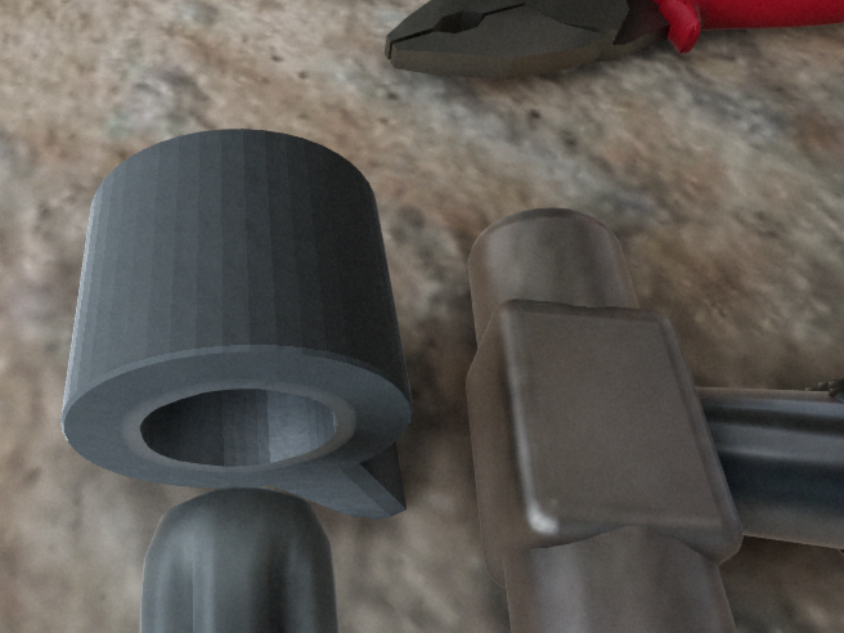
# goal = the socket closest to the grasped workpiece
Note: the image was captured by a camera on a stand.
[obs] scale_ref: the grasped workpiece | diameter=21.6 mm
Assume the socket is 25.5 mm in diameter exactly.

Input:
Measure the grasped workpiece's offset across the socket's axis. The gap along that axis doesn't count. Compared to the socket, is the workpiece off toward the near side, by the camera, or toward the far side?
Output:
Toward the near side, 2.6 mm.
